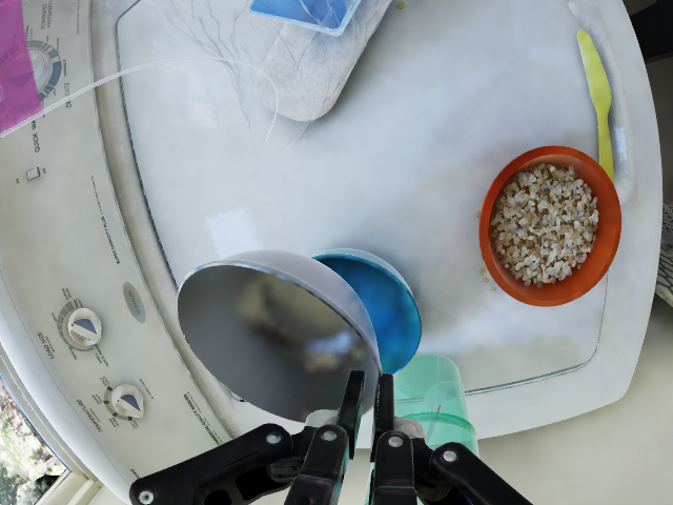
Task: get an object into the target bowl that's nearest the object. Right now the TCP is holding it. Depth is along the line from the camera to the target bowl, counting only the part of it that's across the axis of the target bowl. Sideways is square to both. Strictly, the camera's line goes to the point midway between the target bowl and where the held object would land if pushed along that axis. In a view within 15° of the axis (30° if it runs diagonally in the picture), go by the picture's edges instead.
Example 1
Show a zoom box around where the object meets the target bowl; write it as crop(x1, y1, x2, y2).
crop(100, 50, 480, 430)
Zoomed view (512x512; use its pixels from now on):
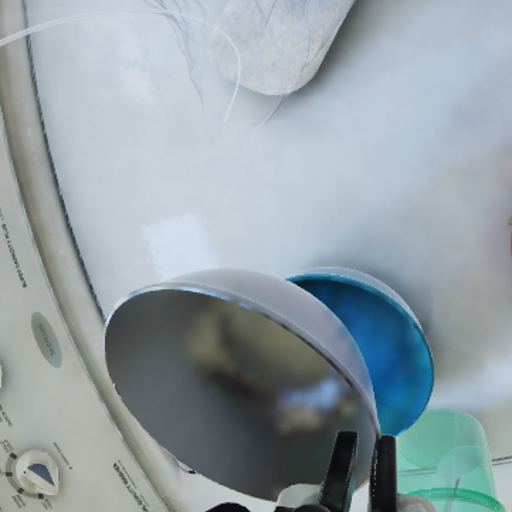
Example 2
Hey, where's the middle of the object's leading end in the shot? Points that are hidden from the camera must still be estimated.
(272, 343)
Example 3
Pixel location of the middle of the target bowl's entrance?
(328, 373)
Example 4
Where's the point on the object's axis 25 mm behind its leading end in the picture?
(250, 376)
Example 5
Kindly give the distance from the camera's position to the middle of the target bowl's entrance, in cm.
21.5 cm
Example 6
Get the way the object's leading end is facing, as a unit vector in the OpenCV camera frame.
[0.28, -0.45, 0.85]
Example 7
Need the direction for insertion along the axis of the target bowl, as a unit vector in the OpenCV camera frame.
[0.22, -0.32, 0.92]
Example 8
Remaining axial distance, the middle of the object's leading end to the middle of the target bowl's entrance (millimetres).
17.3 mm
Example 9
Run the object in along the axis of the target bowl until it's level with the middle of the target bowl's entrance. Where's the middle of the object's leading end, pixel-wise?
(283, 326)
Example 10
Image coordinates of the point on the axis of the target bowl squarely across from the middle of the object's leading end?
(320, 392)
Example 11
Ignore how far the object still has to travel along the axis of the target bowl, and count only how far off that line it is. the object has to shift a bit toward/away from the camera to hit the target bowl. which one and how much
away, 13.5 mm
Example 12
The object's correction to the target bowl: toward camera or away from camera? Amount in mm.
Away from camera, 13.5 mm.
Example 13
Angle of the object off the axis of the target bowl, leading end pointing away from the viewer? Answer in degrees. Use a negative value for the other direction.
-9
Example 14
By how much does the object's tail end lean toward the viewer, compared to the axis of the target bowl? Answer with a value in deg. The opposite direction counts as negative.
-9
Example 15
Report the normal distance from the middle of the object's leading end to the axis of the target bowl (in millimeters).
34.3
